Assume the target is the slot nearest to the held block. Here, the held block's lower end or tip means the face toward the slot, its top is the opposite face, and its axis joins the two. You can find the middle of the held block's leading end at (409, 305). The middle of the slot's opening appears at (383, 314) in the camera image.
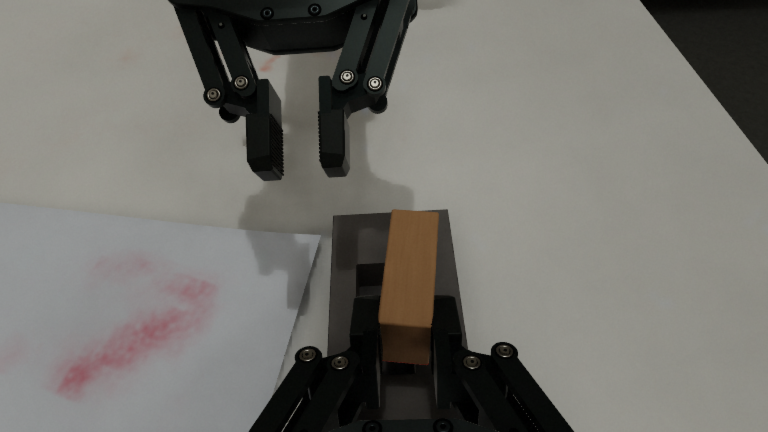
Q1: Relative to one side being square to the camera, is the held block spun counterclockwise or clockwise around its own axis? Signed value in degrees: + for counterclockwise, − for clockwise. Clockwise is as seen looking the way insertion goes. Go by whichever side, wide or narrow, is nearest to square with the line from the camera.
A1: -3

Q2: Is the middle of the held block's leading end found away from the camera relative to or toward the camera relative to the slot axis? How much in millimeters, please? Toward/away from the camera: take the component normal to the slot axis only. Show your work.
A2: Lower end at (409, 305), slot at (383, 314)
Gap along the axis ≈ 13.3 mm
Pushed straight in, it lands at (409, 323)
Its miss has a component of 10.1 px toward the camera
Scale that way ≈ 2.26 px/mm
Offset = 10.1 / 2.26 = 4.5 mm
Final answer: Toward, 4.5 mm

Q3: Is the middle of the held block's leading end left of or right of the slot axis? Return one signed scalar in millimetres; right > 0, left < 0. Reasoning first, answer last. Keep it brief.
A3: Lower end at (409, 305), slot at (383, 314)
Gap along the axis ≈ 13.3 mm
Pushed straight in, it lands at (409, 323)
Its miss has a component of 25.5 px right
Scale that way ≈ 2.54 px/mm
Offset = 25.5 / 2.54 = 10.0 mm
Final answer: 10.0

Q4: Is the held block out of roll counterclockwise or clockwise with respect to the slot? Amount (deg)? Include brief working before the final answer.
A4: Across its lower end, its midline runs from (386, 304) to (432, 307)
Matched to the slot, that would run from (386, 306) to (432, 305)
So it's rolled about 8° clockwise
Final answer: Clockwise, 8 degrees

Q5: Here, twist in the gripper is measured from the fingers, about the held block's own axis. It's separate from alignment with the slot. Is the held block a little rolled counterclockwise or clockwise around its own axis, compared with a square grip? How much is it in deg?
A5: Clockwise, 6 degrees
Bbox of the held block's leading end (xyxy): [379, 254, 435, 366]
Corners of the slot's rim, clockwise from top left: (356, 264), (407, 261), (416, 373), (355, 376)
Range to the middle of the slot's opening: 21.0 cm
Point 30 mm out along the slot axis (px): (379, 272)
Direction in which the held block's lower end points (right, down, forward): [0.03, 0.61, 0.79]
